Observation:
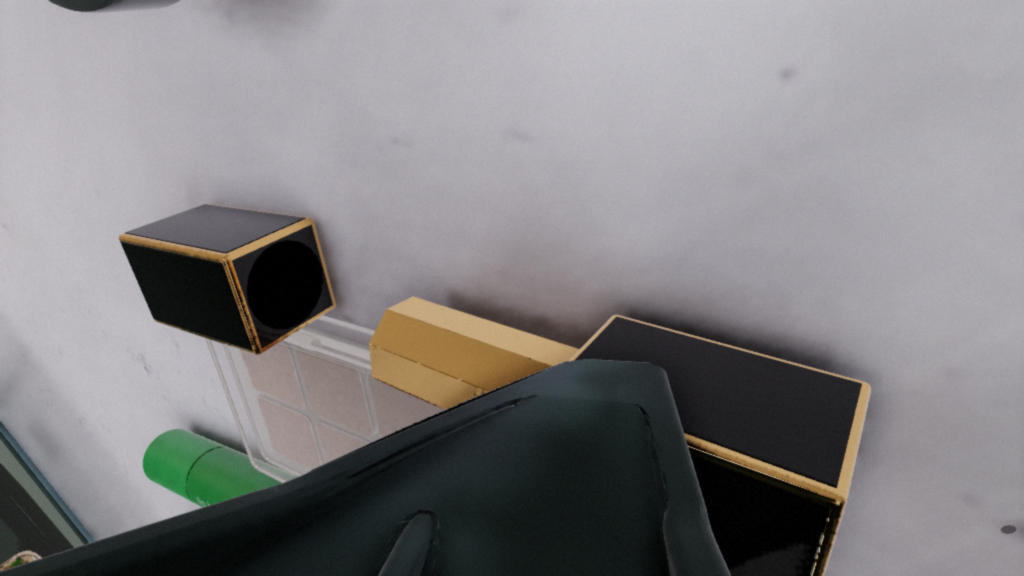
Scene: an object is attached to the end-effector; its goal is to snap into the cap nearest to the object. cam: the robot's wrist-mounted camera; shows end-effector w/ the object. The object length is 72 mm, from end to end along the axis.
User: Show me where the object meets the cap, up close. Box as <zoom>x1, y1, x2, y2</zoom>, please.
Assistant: <zoom>190, 80, 630, 520</zoom>
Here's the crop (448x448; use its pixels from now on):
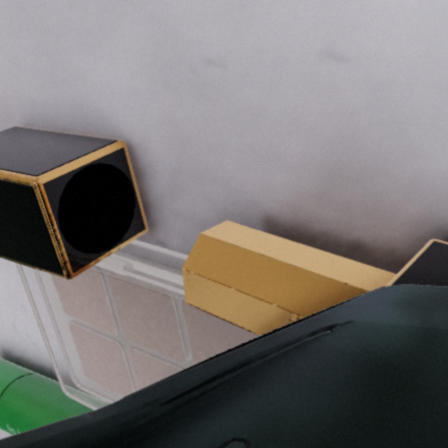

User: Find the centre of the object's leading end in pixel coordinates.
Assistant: (217, 267)

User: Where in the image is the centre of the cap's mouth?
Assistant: (99, 208)

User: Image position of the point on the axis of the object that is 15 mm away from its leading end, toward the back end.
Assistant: (282, 291)

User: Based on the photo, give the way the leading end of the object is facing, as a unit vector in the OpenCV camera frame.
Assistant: [-0.82, -0.23, 0.52]

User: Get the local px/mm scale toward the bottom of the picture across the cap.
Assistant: 4.9

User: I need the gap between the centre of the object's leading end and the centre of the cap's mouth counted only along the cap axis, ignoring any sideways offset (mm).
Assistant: 31.1

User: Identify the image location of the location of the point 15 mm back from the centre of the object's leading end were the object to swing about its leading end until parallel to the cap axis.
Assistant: (285, 284)

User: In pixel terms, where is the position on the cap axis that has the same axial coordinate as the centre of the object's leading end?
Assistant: (215, 235)

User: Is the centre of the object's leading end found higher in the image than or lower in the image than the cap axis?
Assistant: Lower

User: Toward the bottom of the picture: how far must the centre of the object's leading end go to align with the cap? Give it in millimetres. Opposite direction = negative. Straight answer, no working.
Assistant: -5.5

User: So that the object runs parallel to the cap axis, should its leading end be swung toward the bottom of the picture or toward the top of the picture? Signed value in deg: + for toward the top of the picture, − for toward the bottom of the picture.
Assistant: -5

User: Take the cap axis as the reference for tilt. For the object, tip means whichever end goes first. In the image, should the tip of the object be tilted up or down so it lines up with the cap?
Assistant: down

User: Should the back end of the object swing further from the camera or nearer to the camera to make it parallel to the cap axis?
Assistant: Further

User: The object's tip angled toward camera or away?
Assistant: away

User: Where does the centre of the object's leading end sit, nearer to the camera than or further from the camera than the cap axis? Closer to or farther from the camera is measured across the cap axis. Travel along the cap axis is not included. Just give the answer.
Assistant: Further

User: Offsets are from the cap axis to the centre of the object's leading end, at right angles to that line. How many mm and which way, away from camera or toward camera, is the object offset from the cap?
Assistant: 2.7 mm away from the camera.
